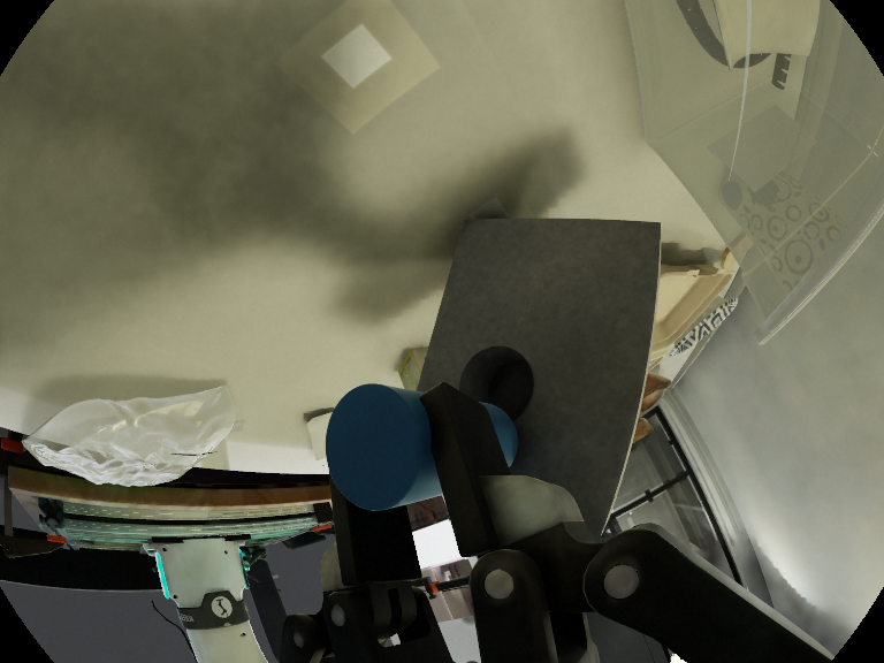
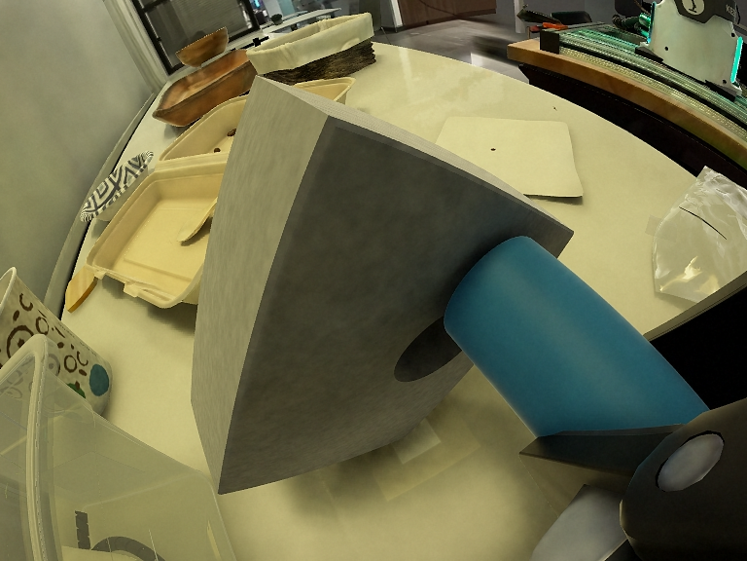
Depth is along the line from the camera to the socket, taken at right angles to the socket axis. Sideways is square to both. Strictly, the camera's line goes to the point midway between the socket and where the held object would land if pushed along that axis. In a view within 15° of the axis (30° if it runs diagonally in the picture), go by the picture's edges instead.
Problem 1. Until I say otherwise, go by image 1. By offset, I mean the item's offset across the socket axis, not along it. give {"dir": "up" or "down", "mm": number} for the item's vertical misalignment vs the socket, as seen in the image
{"dir": "down", "mm": 21.3}
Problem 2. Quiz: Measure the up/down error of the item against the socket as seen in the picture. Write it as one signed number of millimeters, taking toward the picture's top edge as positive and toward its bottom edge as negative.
-21.3 mm
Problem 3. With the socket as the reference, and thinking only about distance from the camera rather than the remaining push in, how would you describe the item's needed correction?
Closer to the camera
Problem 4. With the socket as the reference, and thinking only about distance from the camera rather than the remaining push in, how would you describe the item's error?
Further from the camera than the target
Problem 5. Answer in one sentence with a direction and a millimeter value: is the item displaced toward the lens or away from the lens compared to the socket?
It is displaced 1.0 mm away from the lens.
